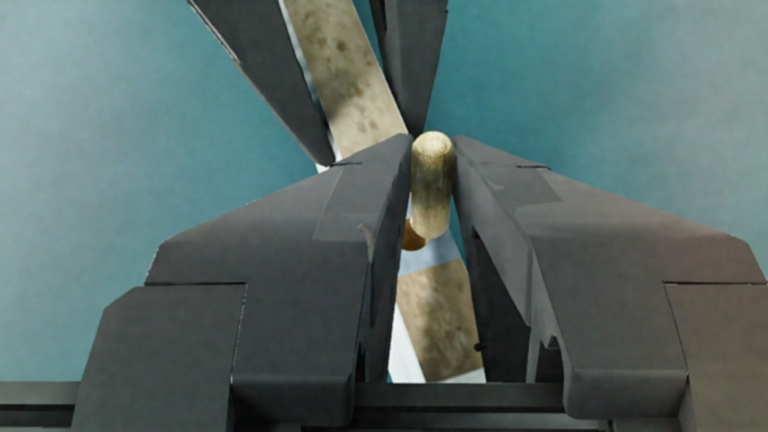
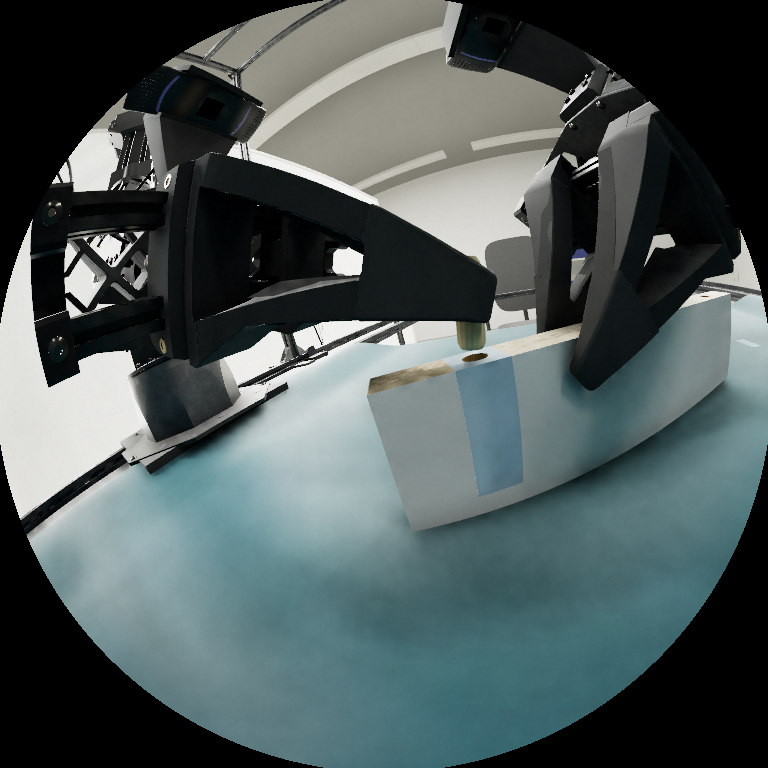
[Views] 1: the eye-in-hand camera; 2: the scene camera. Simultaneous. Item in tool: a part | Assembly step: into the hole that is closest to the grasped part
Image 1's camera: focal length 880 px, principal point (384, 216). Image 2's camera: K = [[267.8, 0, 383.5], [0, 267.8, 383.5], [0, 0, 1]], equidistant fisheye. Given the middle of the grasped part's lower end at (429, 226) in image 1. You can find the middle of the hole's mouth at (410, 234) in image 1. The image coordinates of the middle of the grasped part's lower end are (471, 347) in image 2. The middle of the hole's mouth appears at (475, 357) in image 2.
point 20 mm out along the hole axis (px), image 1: (411, 183)
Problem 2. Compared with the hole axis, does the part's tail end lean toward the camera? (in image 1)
no
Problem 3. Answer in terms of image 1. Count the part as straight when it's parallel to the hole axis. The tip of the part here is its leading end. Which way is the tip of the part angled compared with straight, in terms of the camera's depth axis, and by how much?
Toward the camera, 8°
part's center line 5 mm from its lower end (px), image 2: (471, 330)
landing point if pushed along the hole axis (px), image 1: (429, 235)
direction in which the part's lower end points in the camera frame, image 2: [0.13, 0.93, 0.34]
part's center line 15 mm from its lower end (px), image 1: (431, 178)
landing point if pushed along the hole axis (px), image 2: (474, 361)
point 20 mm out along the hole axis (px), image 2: (460, 289)
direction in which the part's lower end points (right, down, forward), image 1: [0.01, 0.62, 0.78]
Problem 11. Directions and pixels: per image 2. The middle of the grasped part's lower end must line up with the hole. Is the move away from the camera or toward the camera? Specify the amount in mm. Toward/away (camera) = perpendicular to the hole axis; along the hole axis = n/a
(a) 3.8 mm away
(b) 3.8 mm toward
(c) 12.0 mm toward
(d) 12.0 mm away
a
